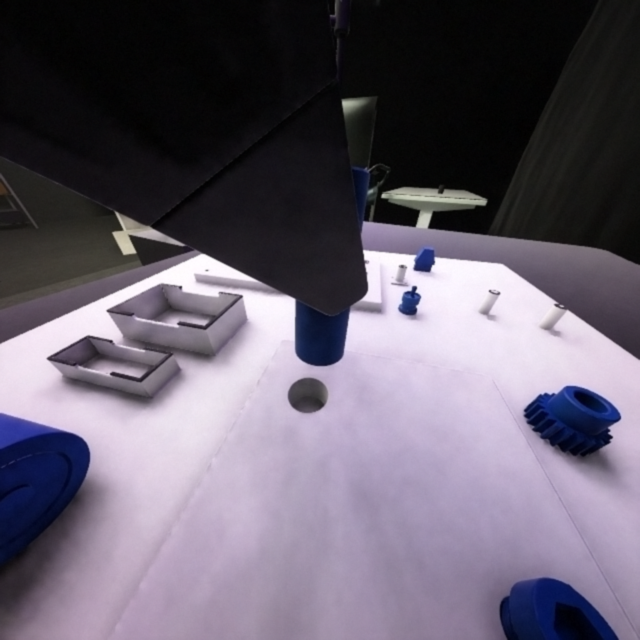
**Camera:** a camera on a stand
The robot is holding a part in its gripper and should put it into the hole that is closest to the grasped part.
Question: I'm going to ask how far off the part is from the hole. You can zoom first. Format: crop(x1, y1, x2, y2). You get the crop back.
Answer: crop(250, 300, 410, 460)
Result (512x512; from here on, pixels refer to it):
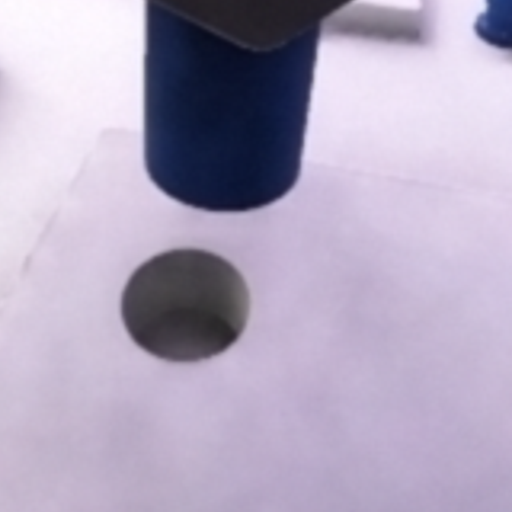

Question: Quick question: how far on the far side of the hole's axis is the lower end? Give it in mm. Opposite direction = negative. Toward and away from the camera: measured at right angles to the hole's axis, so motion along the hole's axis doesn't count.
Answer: -3

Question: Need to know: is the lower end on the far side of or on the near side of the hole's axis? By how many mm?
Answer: 3 mm to the near side
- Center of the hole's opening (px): [186, 300]
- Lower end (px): [222, 162]
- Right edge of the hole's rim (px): [250, 301]
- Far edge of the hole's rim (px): [188, 248]
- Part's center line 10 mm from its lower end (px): [228, 80]
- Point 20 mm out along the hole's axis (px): [186, 193]
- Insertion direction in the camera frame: [-0.03, 0.82, 0.58]
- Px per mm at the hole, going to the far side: 6.6
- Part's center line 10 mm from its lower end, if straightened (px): [225, 85]
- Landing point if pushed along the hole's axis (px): [215, 319]
